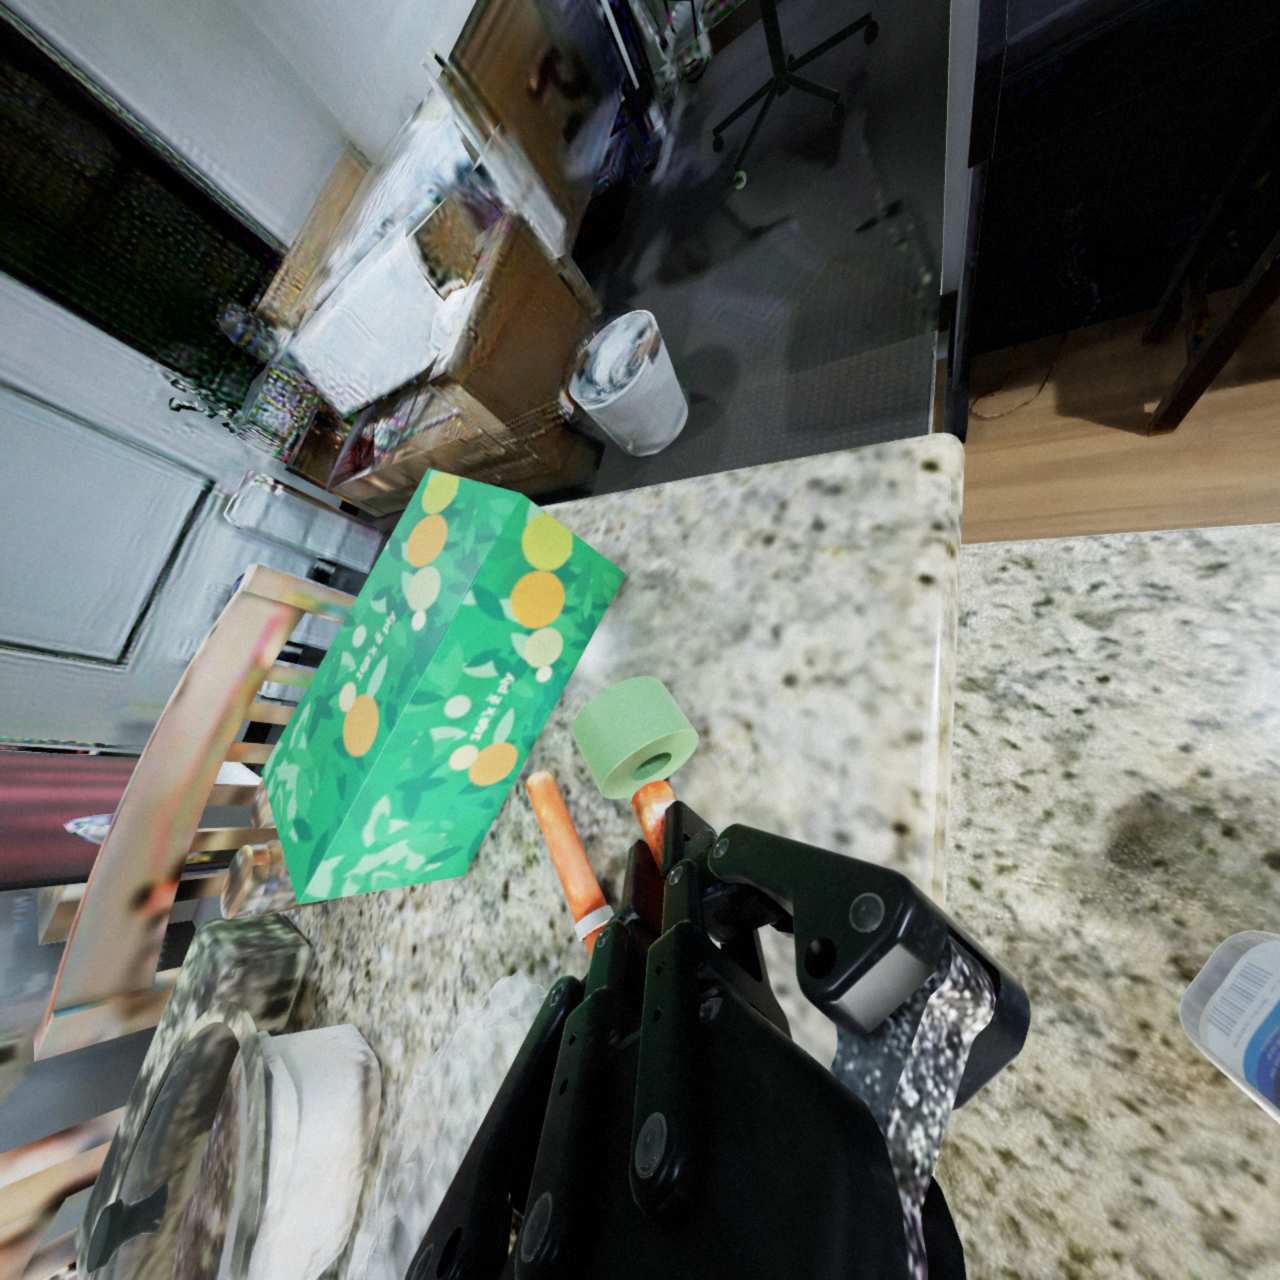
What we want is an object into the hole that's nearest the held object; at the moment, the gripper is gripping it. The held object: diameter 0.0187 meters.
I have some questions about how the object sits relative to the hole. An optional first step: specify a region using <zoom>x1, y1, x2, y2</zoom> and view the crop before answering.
<zoom>570, 720, 690, 840</zoom>
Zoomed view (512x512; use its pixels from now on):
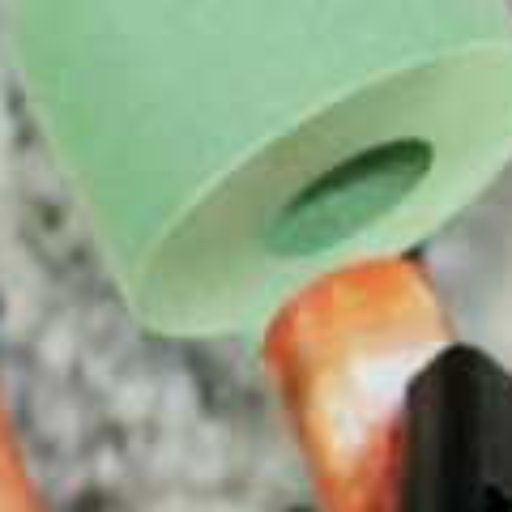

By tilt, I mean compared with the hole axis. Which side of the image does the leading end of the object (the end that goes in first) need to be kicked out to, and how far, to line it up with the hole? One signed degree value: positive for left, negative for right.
3°

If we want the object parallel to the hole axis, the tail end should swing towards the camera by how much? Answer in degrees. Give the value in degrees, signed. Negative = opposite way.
-14

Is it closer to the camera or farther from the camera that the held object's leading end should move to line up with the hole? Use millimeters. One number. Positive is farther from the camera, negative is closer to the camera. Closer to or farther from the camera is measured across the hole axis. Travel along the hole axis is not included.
3.4

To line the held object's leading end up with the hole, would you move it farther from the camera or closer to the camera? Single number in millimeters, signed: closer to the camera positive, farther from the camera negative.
-3.4

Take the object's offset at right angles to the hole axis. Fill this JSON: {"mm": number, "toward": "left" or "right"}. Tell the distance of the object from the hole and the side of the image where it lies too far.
{"mm": 6.4, "toward": "left"}
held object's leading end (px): (347, 321)
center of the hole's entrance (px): (349, 199)
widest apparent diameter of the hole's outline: 198 px
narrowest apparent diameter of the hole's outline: 69 px
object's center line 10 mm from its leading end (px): (387, 407)
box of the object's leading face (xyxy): [260, 257, 431, 383]
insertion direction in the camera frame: [-0.47, -0.67, 0.57]
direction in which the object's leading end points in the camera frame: [-0.37, -0.55, 0.75]
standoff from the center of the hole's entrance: 11.8 mm
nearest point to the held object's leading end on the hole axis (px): (406, 296)
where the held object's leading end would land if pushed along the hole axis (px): (291, 221)
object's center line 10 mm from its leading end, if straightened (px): (397, 412)
